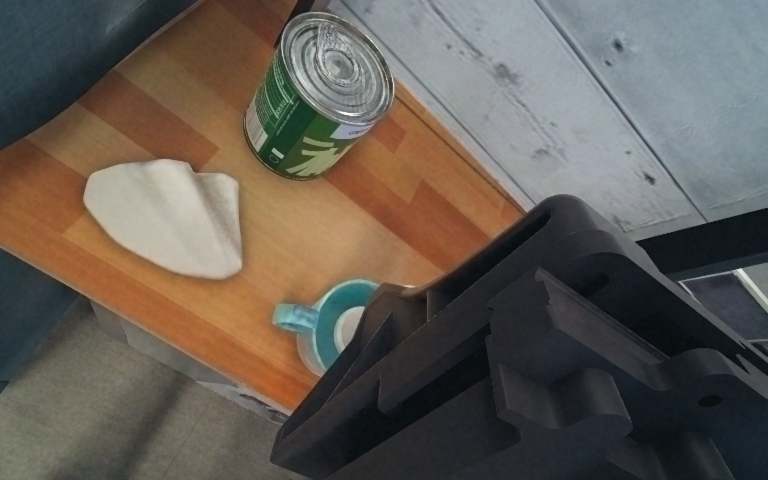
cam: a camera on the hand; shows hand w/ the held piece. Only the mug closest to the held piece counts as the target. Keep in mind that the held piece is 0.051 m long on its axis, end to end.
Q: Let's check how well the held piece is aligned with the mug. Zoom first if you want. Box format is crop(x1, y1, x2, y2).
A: crop(250, 190, 480, 420)
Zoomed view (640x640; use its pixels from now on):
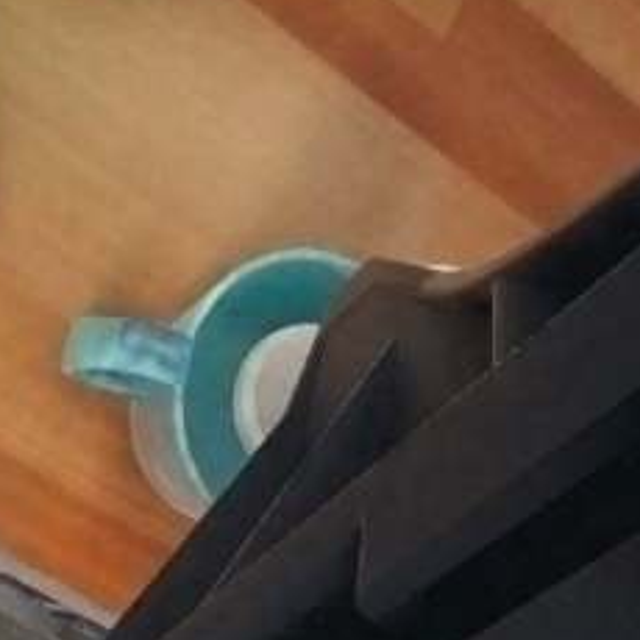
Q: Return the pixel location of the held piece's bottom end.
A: (303, 405)
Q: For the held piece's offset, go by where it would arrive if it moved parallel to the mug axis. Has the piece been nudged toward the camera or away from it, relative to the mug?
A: Toward it
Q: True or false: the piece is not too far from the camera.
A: True
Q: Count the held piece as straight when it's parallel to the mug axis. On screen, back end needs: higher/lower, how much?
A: Lower, 3°
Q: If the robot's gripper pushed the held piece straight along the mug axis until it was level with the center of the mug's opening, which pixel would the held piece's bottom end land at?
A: (295, 407)
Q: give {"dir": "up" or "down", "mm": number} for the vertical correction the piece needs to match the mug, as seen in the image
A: {"dir": "up", "mm": 1.1}
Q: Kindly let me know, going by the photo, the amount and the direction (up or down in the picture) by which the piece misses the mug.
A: Down, 1.1 mm
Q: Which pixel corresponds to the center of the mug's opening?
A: (316, 398)
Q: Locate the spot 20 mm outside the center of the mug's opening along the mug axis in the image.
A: (371, 388)
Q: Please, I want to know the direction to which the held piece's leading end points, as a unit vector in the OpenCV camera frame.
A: [-0.49, 0.33, 0.80]
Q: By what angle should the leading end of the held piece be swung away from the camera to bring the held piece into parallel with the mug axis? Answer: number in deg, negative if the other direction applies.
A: -2
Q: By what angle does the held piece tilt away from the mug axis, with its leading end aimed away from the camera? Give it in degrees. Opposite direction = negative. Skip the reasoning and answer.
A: 2
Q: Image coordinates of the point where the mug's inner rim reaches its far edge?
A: (431, 379)
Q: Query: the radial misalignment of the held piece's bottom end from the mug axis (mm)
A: 5.1 mm
